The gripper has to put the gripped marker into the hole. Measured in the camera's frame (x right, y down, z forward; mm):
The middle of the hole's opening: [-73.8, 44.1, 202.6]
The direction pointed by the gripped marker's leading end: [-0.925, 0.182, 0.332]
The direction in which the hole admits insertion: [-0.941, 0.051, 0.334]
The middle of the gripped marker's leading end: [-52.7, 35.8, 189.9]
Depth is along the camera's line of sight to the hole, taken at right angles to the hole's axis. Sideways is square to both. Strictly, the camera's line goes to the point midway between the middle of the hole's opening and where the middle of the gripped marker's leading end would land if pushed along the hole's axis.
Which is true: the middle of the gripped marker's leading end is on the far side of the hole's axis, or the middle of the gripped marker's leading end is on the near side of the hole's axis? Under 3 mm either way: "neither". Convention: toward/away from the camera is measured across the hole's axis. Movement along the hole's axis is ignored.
near side

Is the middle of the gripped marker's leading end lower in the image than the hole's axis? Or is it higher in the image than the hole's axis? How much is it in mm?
higher, 6 mm

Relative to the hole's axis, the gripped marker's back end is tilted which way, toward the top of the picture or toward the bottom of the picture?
up

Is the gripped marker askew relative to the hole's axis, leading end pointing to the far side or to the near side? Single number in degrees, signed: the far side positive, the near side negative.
2
